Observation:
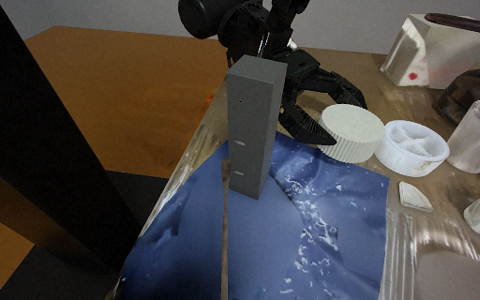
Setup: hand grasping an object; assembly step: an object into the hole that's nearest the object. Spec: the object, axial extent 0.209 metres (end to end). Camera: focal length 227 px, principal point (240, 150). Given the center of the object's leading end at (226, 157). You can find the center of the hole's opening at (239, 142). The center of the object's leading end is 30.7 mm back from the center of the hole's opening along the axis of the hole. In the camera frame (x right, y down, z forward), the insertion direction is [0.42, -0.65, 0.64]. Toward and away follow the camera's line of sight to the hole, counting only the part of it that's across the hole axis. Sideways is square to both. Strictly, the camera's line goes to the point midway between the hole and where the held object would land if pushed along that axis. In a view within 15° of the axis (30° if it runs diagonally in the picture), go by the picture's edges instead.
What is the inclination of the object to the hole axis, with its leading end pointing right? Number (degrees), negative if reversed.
-25

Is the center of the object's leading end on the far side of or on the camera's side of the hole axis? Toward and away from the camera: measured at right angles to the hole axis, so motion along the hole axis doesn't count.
camera's side

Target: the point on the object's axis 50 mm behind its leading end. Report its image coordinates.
(225, 202)

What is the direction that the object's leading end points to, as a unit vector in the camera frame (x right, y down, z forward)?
[-0.03, -0.73, 0.68]

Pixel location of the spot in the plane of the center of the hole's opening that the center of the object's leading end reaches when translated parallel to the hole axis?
(239, 137)
